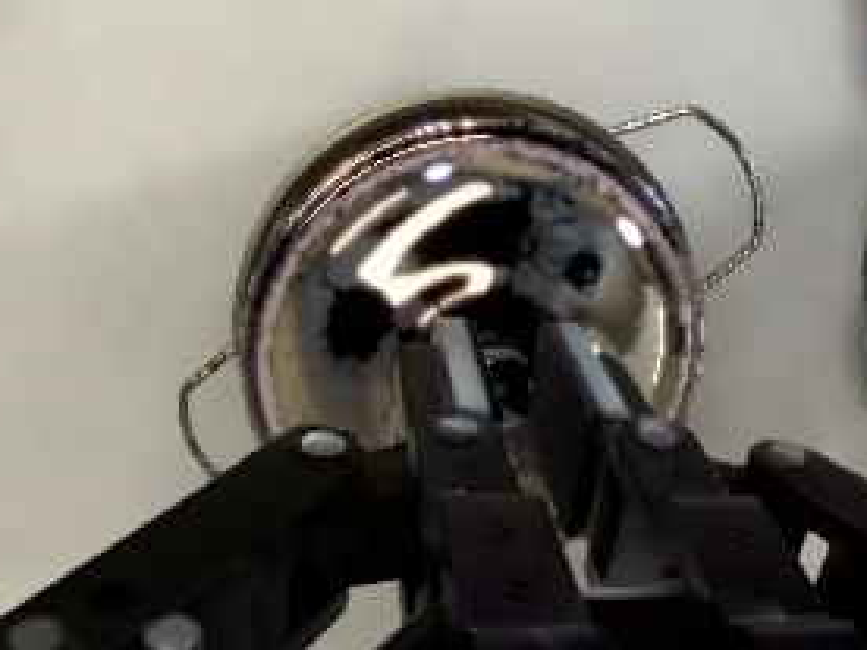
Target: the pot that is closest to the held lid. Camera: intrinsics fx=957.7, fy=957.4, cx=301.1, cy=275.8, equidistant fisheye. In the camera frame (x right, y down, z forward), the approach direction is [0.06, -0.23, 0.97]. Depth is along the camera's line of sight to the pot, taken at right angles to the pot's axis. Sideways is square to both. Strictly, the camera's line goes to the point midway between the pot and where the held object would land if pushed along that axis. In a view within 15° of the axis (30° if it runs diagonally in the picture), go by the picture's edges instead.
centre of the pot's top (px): (471, 330)
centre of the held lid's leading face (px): (480, 360)
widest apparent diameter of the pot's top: 469 px
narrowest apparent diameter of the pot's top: 445 px
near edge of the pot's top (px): (381, 105)
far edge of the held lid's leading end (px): (550, 549)
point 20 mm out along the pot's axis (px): (484, 361)
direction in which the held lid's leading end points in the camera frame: [0.02, -0.24, 0.97]
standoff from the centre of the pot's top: 0.44 cm
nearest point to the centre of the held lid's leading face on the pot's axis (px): (474, 336)
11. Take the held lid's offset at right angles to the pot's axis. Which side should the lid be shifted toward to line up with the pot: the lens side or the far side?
the lens side
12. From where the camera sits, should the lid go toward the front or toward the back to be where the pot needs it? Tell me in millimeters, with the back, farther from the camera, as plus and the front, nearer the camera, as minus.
-5.1 mm
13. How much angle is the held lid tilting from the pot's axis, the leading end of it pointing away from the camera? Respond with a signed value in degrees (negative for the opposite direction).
-2
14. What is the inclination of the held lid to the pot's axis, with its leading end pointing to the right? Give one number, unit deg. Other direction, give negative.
-2
